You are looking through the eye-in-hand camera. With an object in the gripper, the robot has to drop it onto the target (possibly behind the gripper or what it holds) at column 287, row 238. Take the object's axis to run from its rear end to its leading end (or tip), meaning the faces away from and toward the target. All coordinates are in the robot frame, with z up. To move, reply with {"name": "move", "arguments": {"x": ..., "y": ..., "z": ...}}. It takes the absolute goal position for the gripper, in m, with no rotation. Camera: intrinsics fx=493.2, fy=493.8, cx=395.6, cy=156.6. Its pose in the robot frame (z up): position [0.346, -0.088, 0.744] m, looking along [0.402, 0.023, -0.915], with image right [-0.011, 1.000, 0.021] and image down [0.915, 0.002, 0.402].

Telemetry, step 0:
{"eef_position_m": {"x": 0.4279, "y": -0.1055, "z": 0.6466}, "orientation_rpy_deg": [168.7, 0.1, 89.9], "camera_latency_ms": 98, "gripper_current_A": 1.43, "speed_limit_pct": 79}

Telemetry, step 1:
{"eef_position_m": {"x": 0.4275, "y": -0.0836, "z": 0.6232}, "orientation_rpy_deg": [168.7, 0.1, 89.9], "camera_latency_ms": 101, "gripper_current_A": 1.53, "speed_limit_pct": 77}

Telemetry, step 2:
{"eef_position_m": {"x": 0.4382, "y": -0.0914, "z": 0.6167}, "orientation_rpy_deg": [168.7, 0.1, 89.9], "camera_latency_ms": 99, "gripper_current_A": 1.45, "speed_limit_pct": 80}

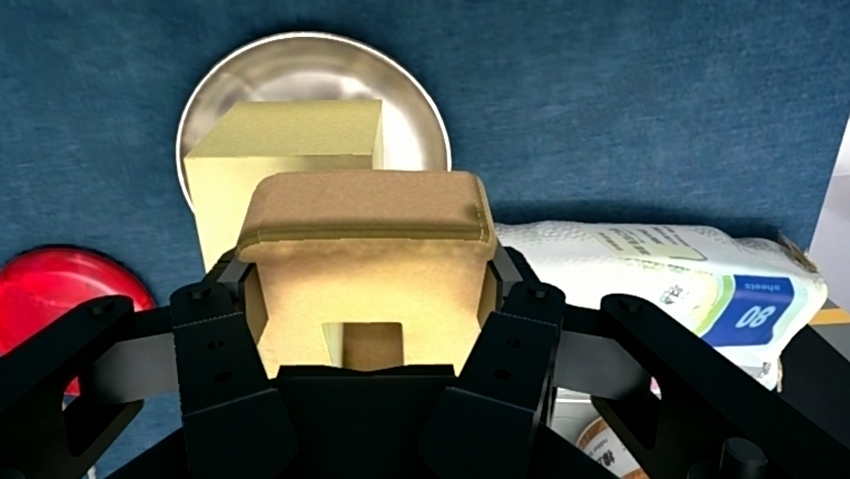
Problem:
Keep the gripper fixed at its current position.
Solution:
{"name": "move", "arguments": {"x": 0.4382, "y": -0.0914, "z": 0.6167}}
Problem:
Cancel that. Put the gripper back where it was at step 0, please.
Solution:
{"name": "move", "arguments": {"x": 0.4279, "y": -0.1055, "z": 0.6466}}
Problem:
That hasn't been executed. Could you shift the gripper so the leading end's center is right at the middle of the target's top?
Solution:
{"name": "move", "arguments": {"x": 0.4326, "y": -0.1248, "z": 0.5966}}
